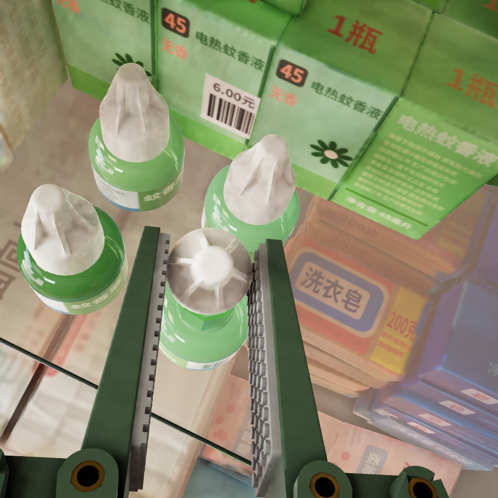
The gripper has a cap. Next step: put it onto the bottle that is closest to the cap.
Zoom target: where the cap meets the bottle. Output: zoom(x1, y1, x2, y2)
zoom(90, 170, 260, 340)
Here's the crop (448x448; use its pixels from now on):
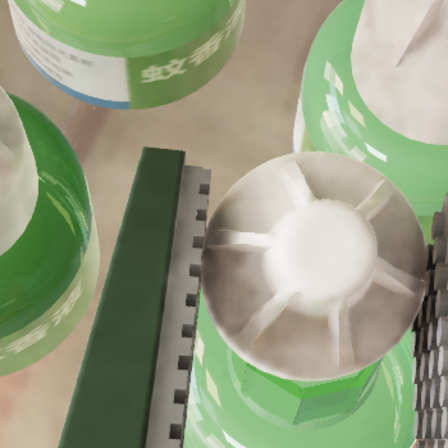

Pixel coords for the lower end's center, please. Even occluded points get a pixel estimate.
(309, 272)

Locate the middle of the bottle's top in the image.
(314, 318)

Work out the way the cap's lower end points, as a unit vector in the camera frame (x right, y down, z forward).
[-0.12, 0.10, 0.99]

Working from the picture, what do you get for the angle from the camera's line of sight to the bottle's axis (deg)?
16.1

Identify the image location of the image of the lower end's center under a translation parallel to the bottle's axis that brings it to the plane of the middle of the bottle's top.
(303, 295)

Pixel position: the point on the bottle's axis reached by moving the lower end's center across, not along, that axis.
(321, 296)

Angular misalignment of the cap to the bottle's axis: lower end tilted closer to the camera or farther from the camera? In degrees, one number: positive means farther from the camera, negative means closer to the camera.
13.9

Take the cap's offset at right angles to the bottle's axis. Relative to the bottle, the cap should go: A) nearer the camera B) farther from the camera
A

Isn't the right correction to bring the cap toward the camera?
Yes

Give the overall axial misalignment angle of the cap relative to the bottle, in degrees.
14.1
